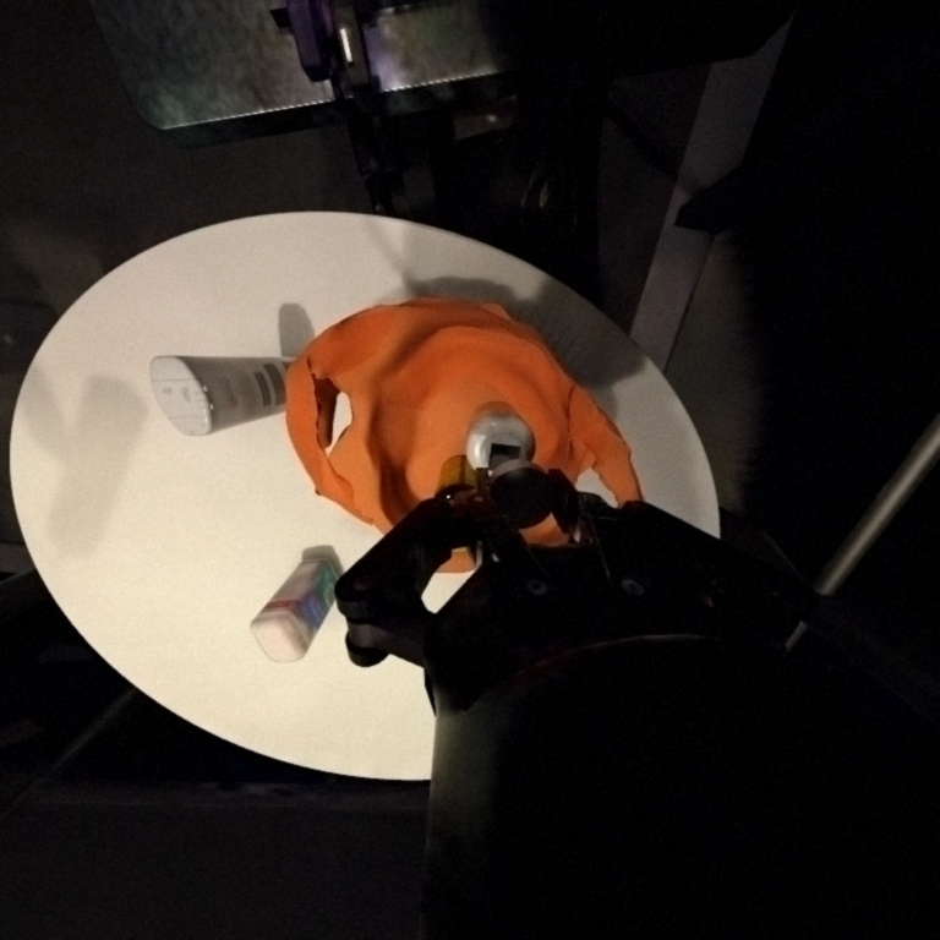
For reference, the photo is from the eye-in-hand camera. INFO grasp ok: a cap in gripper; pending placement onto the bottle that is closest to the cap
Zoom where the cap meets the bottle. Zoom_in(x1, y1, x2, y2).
zoom_in(430, 410, 570, 550)
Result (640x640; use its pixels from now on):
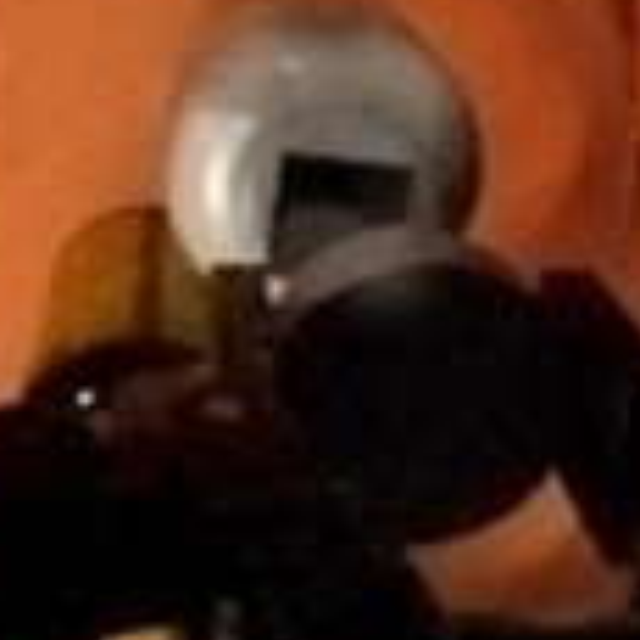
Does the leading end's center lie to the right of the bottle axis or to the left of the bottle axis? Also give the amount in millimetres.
right, 2.2 mm
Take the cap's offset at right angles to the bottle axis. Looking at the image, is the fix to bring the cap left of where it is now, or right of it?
The fix is to bring it left.
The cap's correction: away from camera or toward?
Toward the camera.
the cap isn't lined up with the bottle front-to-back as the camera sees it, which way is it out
back, away from the camera
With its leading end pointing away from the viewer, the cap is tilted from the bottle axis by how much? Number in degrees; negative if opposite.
0
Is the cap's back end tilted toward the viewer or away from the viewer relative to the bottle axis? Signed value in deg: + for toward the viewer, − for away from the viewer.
0
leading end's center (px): [396, 353]
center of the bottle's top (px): [337, 223]
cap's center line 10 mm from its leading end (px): [408, 387]
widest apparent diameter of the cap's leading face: 272 px
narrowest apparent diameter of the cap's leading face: 241 px
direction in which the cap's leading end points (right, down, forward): [-0.01, -0.38, 0.93]
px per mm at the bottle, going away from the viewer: 6.0
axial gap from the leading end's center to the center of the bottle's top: 33.3 mm
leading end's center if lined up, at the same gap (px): [364, 308]
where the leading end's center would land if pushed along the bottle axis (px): [365, 262]
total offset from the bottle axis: 8.1 mm
